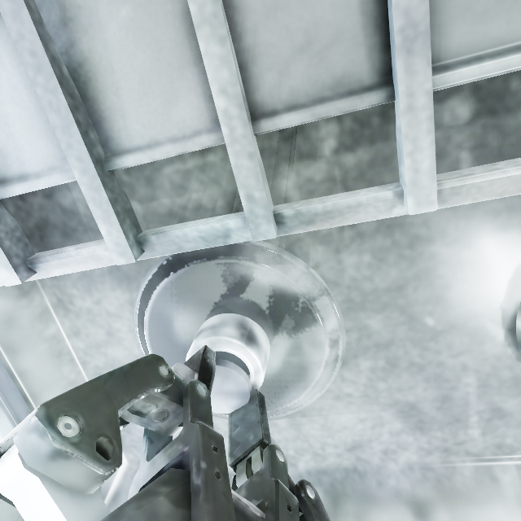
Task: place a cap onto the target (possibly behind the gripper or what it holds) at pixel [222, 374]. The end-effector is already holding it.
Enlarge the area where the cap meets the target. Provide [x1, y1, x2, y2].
[170, 330, 290, 450]
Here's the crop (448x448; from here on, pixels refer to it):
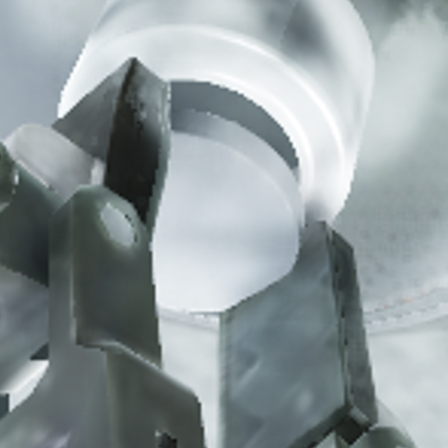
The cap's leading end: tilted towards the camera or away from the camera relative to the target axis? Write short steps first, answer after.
Leading end at (188, 196)
10 mm back along its center line: (170, 250)
If it were straight, that would be at (169, 246)
The difference has a component of 2.9 px away from the camera
At about 5.37 px/mm, that's 2.9 / 5.37 = 0.5 mm
Its tail end leans asin(0.5 / 10) = 3° that way, so its leading end points towards the camera
Answer: Towards
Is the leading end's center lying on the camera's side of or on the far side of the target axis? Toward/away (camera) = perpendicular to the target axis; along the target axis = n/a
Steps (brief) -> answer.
Leading end at (188, 196), target at (196, 165)
Gap along the axis ≈ 2.2 mm
Pushed straight on, it lands at (192, 186)
Its miss has a component of 21.0 px away from the camera
Scale that way ≈ 5.24 px/mm
Offset = 21.0 / 5.24 = 4.0 mm
Answer: Far side
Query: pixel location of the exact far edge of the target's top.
(167, 243)
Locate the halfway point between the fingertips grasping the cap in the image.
(194, 192)
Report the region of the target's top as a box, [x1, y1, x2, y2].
[88, 73, 306, 251]
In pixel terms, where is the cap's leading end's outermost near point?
(219, 113)
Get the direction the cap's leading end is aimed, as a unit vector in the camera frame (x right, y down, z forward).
[0.14, -0.43, 0.89]
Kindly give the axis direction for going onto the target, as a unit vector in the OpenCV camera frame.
[0.15, -0.37, 0.92]
